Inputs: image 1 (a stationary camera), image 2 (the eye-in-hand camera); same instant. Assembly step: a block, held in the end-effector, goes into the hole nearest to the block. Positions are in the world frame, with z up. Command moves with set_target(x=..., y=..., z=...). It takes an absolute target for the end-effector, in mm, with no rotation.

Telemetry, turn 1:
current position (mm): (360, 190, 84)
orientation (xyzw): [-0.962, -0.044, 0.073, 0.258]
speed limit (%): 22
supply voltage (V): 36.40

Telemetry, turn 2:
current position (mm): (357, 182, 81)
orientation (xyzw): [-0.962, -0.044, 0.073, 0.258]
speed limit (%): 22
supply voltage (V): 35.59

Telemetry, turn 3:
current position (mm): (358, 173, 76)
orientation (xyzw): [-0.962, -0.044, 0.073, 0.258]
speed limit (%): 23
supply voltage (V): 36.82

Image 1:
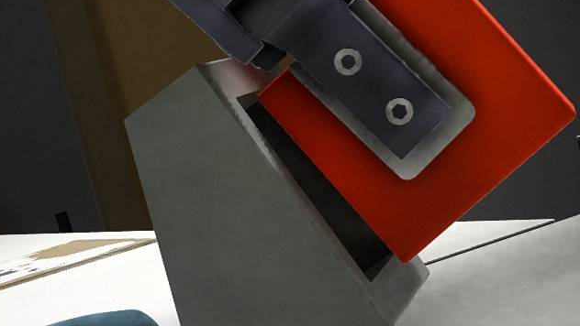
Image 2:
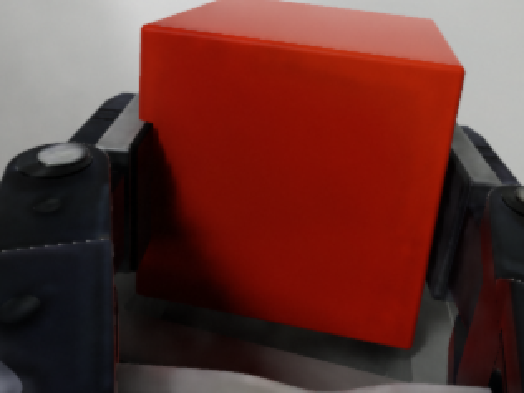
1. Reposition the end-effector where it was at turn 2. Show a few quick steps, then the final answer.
Now at (358, 173, 76)
Move by (-1, 9, 5)
x: 358 - 1 = 357
y: 173 + 9 = 182
z: 76 + 5 = 81
Answer: set_target(x=357, y=182, z=81)
